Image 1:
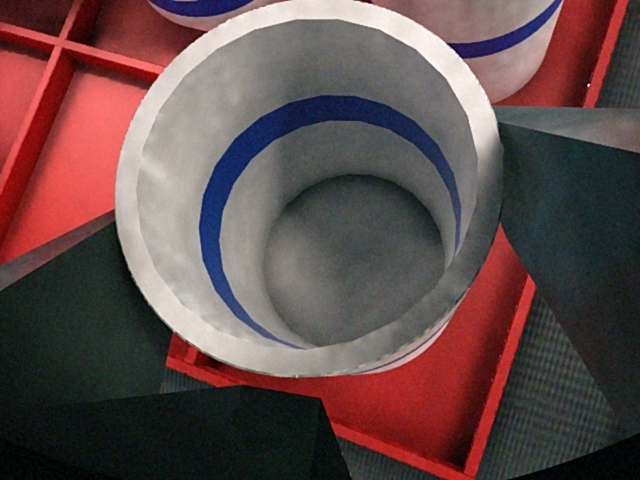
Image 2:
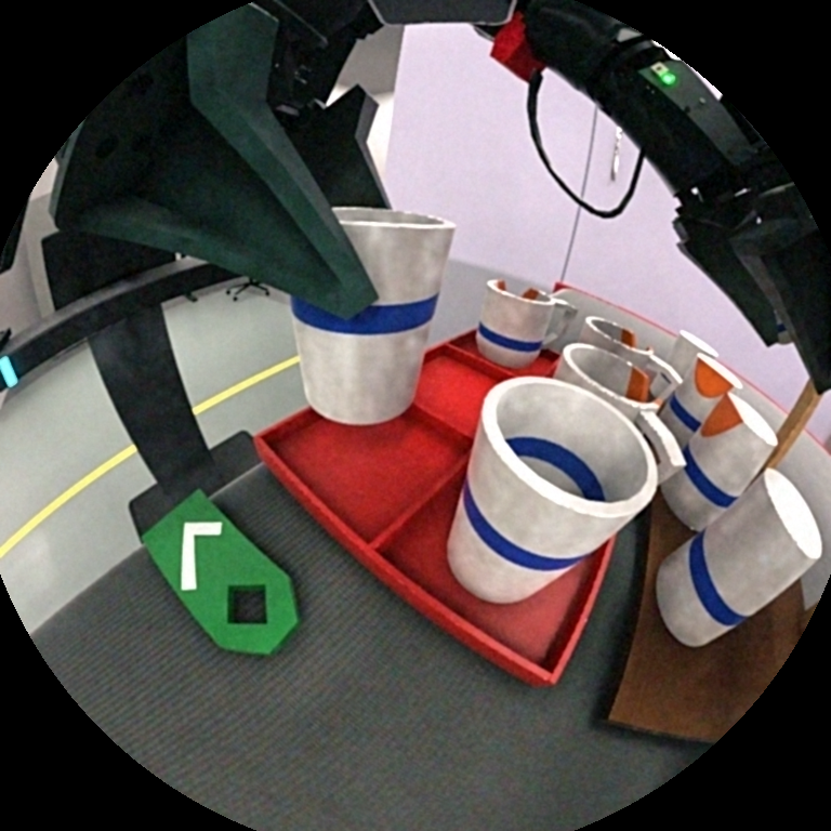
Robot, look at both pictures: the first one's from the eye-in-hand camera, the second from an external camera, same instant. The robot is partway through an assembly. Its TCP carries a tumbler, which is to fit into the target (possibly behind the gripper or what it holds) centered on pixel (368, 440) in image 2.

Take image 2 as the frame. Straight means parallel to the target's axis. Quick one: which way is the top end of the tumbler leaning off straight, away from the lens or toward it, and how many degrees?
Toward the lens, 3°
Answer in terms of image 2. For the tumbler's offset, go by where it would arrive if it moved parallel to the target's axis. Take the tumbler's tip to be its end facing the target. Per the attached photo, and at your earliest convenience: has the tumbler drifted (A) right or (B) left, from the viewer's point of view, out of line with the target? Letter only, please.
B
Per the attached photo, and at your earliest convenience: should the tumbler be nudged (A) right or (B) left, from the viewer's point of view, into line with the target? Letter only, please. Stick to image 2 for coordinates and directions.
A
